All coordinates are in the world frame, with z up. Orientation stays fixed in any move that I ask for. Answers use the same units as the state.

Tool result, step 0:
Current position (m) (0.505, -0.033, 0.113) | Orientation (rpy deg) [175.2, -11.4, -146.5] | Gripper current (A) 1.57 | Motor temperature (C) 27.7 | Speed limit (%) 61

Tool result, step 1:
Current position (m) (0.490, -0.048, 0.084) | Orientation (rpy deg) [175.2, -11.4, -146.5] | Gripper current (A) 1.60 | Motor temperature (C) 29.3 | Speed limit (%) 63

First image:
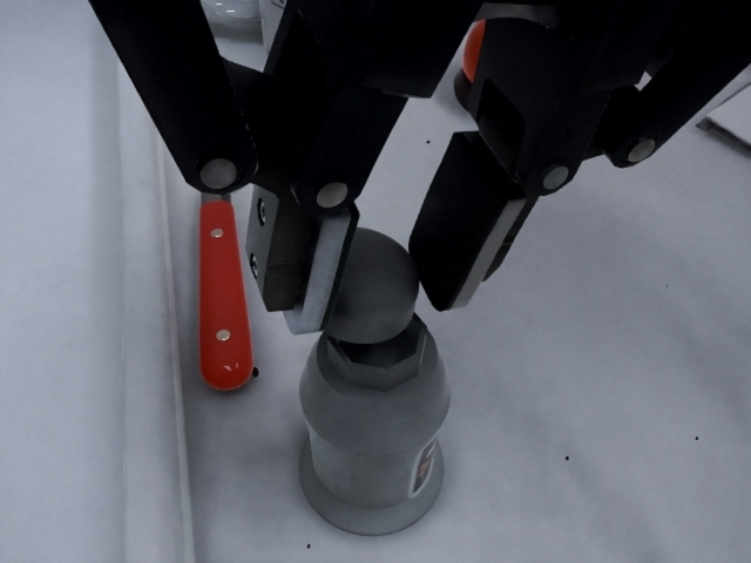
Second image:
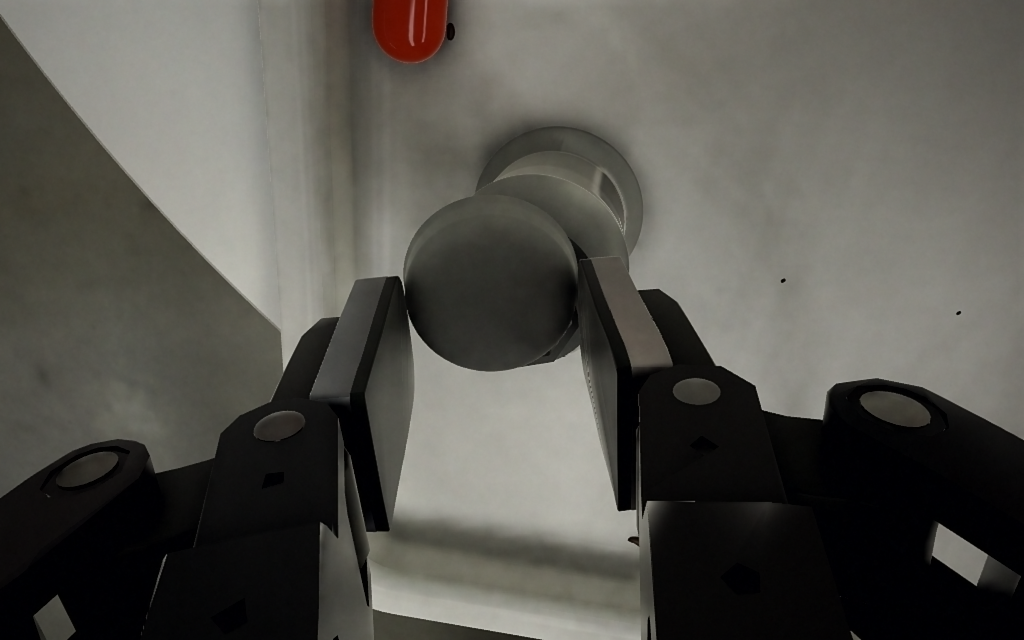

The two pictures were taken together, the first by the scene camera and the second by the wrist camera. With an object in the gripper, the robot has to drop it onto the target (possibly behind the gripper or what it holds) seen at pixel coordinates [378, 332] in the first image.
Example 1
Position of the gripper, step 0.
(0.505, -0.033, 0.113)
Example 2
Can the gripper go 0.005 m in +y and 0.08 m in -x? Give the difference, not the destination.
(-0.080, 0.005, 0.000)
